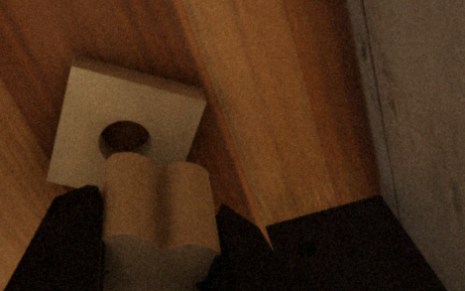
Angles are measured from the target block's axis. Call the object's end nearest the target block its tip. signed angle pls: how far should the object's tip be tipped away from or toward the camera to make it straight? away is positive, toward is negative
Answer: +5°

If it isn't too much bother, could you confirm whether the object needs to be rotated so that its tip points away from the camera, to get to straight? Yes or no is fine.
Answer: Yes

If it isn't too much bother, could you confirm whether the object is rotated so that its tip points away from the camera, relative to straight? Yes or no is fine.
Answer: No

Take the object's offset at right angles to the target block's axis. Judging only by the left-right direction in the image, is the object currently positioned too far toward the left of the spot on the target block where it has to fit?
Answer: No

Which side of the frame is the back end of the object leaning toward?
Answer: Left

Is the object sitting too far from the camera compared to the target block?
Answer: No

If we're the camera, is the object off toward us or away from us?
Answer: toward us

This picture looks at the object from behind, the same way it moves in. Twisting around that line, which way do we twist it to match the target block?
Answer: Clockwise.

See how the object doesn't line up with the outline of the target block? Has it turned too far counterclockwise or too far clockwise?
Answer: counterclockwise
